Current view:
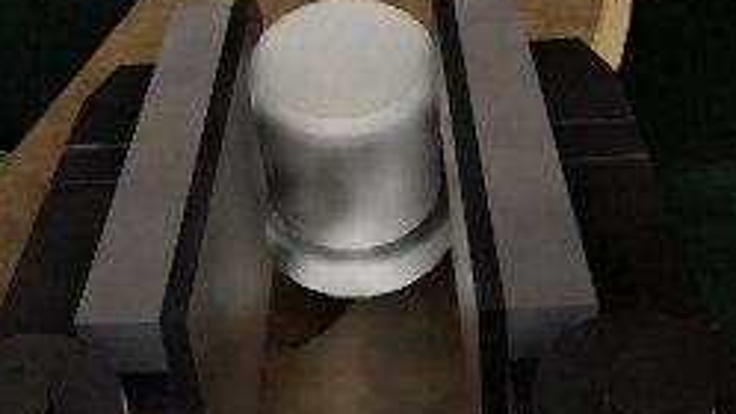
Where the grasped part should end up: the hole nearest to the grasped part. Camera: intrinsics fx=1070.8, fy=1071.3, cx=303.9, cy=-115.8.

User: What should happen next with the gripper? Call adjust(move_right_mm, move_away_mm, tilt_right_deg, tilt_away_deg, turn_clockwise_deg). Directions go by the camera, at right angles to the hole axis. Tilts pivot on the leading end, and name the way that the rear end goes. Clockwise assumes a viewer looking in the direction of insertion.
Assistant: adjust(-9.5, -1.0, 1, 3, 0)
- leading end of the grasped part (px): [356, 208]
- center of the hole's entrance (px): [256, 258]
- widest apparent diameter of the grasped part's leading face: 206 px
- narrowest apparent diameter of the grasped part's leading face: 170 px
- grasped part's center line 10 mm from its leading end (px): [349, 132]
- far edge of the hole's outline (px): [250, 175]
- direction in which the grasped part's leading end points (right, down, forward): [0.09, 0.81, 0.58]
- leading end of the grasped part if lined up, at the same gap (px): [252, 230]
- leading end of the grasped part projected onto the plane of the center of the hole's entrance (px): [359, 235]
